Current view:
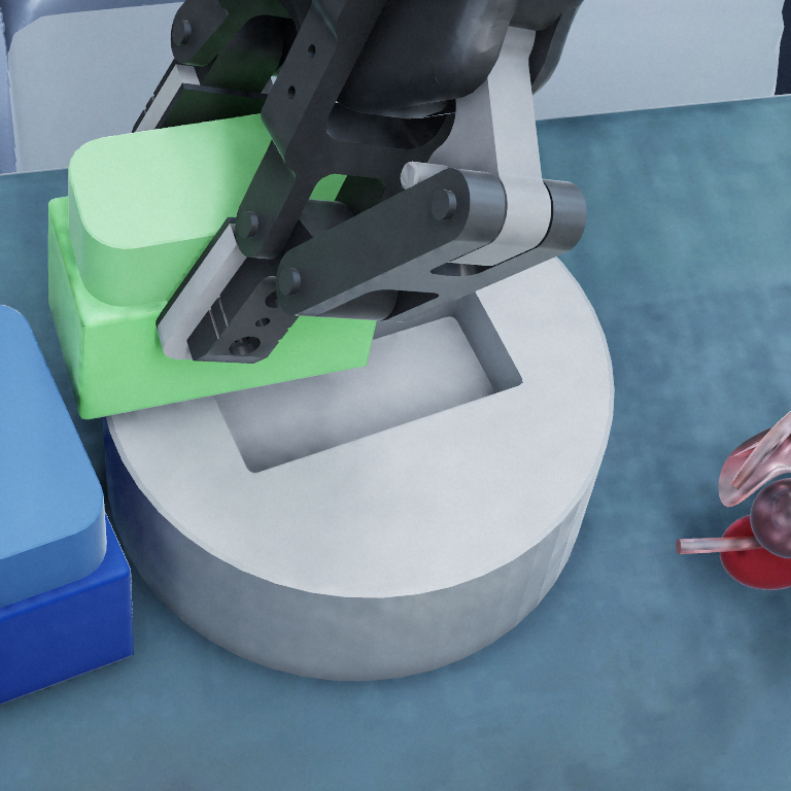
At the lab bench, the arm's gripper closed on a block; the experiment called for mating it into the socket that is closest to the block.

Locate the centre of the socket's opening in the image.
x=359, y=367
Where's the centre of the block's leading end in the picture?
x=208, y=334
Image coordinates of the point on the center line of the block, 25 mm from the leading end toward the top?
x=215, y=267
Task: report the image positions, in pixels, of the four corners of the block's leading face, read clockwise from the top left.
x=47, y=299, x=327, y=251, x=368, y=368, x=79, y=423
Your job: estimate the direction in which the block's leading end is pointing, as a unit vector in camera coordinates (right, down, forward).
[-0.13, 0.53, 0.84]
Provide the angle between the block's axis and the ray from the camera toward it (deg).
34
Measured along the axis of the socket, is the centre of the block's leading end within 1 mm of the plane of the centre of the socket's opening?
No
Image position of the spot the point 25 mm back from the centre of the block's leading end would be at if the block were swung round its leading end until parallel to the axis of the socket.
x=209, y=266
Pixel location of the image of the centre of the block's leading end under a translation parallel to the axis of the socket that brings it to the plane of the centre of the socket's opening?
x=207, y=348
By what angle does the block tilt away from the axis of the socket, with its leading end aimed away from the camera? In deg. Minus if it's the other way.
1
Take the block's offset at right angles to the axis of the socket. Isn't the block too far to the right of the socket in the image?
No
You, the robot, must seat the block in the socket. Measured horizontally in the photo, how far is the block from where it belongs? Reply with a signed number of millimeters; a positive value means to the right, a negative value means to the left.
-34.0 mm
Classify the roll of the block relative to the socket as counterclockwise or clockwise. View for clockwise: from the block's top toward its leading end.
Clockwise
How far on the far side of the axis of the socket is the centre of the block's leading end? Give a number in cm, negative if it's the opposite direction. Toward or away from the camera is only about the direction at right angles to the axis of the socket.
0.21
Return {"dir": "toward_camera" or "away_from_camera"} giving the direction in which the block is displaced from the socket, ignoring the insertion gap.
{"dir": "away_from_camera"}
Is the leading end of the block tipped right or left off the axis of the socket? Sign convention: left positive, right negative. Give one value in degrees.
3
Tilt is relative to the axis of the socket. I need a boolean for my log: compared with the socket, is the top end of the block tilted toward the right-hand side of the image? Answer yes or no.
yes
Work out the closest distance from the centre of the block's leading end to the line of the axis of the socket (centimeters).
3.41
